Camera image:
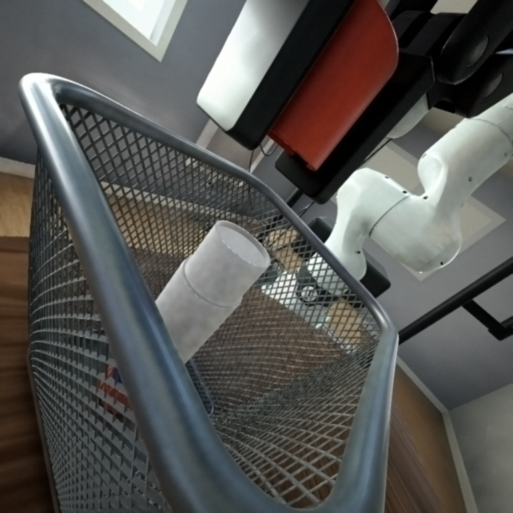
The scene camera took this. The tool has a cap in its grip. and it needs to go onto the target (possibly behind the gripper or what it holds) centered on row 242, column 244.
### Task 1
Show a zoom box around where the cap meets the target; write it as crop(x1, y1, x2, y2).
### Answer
crop(30, 0, 350, 320)
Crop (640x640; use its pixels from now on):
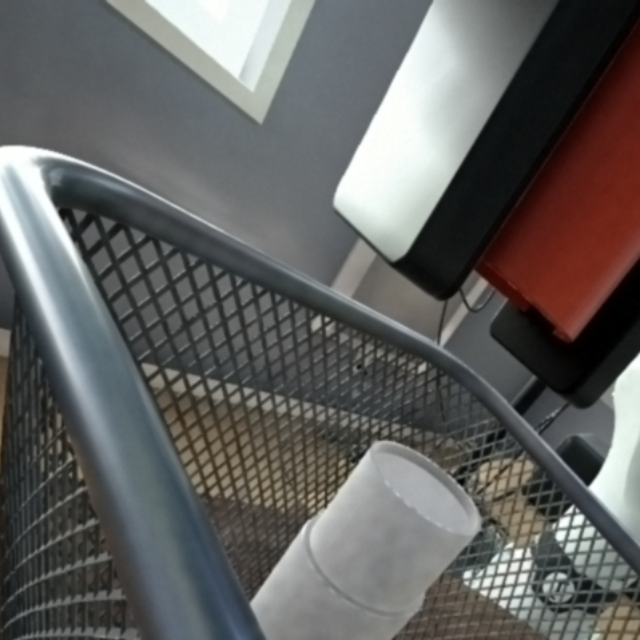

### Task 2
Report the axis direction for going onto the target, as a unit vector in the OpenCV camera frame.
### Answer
[-0.60, 0.70, 0.37]

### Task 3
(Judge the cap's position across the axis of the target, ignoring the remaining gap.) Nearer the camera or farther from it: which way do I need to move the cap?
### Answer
Farther from it.

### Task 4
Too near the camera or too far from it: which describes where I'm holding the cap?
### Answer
Too near the camera.

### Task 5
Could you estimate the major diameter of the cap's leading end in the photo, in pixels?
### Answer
216

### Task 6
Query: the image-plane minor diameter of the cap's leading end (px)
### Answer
15

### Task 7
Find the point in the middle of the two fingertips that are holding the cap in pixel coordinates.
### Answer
(471, 321)

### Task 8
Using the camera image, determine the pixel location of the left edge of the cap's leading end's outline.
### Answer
(408, 207)

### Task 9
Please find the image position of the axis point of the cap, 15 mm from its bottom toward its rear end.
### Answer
(571, 163)

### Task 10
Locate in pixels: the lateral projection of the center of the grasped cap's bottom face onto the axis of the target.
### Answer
(552, 332)

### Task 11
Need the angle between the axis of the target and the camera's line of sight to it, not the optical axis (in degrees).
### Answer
69

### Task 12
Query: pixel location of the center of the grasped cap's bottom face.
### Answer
(491, 278)

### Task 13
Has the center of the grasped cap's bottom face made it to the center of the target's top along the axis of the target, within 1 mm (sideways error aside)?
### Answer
no

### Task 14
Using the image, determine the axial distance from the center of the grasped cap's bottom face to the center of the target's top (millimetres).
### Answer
30.3

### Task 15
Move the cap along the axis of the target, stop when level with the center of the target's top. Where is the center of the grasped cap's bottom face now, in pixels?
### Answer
(366, 453)

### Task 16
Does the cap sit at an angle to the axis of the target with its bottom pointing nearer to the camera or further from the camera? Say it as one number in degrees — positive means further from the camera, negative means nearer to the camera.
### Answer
-1

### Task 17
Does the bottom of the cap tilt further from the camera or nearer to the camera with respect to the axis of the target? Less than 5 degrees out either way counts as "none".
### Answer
none

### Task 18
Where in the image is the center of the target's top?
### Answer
(428, 485)

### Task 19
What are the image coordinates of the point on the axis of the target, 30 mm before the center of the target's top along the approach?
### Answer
(550, 334)

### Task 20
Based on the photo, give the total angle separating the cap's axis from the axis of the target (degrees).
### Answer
2
